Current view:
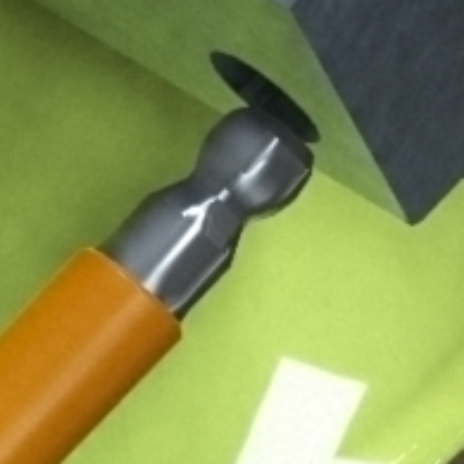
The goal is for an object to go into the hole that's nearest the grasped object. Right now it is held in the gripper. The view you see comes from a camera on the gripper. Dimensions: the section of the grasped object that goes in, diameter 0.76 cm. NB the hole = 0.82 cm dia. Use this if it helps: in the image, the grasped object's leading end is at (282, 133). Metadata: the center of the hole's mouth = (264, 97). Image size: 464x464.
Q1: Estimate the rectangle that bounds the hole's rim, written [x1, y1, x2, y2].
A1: [210, 51, 319, 143]
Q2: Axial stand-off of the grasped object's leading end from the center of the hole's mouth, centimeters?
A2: 0.2 cm
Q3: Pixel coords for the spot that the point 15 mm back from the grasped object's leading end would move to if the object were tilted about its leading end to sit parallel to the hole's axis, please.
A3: (94, 335)
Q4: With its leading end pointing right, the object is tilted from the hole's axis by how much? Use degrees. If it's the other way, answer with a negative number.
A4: +1
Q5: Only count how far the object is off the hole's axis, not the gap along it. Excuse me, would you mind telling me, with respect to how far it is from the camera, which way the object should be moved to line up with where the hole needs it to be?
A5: Farther from the camera
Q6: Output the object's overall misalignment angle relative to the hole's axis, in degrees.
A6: 1 degree
